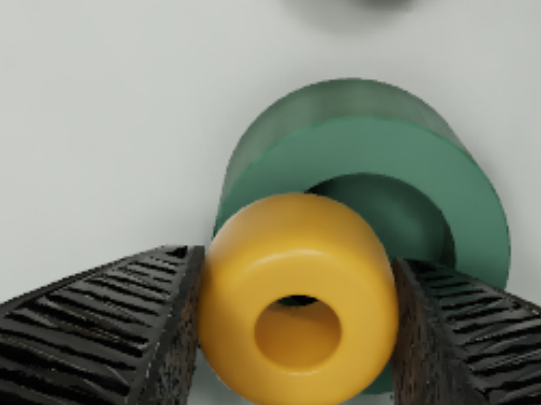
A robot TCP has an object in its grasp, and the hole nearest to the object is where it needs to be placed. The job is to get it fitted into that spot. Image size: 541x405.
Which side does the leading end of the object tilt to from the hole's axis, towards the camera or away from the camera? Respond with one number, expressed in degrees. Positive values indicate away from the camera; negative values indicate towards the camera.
-5
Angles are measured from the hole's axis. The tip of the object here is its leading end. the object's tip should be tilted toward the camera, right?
no
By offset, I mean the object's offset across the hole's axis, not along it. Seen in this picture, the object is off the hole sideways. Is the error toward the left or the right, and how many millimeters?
Toward the left, 9.9 mm
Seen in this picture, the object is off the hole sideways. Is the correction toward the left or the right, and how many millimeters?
Toward the right, 9.9 mm
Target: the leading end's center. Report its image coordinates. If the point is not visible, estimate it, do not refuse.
(295, 271)
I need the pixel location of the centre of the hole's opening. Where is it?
(360, 265)
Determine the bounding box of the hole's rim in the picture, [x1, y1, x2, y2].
[266, 173, 455, 350]
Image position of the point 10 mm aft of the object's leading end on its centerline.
(296, 302)
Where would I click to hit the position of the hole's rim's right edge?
(456, 252)
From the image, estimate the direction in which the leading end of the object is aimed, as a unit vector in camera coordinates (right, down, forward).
[-0.01, -0.44, 0.90]
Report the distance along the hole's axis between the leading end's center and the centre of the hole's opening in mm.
1.3 mm
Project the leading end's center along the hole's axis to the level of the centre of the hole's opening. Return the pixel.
(295, 268)
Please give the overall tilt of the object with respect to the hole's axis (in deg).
5°
